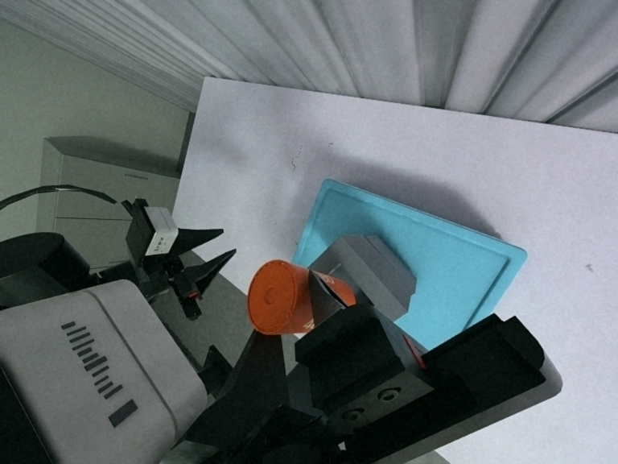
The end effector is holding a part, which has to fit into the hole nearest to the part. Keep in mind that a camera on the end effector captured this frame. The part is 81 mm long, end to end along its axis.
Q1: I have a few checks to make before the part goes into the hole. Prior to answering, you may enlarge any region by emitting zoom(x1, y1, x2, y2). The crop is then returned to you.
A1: zoom(220, 170, 440, 390)
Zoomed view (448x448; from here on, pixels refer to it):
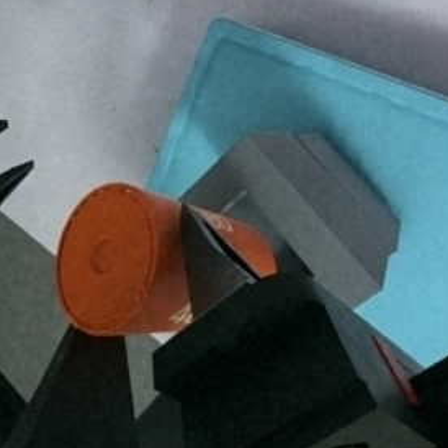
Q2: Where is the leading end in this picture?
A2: [229, 272]
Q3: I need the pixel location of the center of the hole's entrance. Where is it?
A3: [242, 260]
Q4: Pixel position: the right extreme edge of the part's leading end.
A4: [276, 281]
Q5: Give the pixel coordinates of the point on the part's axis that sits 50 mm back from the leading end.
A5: [162, 262]
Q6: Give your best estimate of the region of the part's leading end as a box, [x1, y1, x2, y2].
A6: [188, 221, 276, 328]
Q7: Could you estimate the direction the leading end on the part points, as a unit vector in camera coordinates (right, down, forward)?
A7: [0.59, 0.33, 0.74]
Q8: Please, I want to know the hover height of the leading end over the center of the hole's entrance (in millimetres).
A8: 17.2 mm
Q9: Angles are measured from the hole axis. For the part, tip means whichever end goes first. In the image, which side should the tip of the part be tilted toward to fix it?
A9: Left
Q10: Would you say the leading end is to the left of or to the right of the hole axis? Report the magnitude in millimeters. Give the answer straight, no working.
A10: Right, 0.4 mm
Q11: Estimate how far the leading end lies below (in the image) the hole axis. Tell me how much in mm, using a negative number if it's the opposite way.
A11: 0.3
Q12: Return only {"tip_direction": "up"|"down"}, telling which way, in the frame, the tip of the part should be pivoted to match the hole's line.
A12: {"tip_direction": "up"}
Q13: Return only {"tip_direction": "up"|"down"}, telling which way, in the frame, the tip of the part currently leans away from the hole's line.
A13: {"tip_direction": "down"}
